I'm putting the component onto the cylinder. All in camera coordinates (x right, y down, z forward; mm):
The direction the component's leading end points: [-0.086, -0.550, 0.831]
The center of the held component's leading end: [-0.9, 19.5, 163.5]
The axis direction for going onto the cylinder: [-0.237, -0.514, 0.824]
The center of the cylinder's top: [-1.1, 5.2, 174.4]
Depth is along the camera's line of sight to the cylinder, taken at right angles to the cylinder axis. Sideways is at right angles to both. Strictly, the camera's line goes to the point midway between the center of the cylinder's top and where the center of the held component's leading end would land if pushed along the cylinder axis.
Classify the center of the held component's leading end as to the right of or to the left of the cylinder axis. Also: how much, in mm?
left, 5.6 mm
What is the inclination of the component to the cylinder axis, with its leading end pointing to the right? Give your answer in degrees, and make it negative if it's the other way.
8.8
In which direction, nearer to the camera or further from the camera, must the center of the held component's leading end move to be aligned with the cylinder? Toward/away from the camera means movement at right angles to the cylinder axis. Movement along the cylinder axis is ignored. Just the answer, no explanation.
nearer
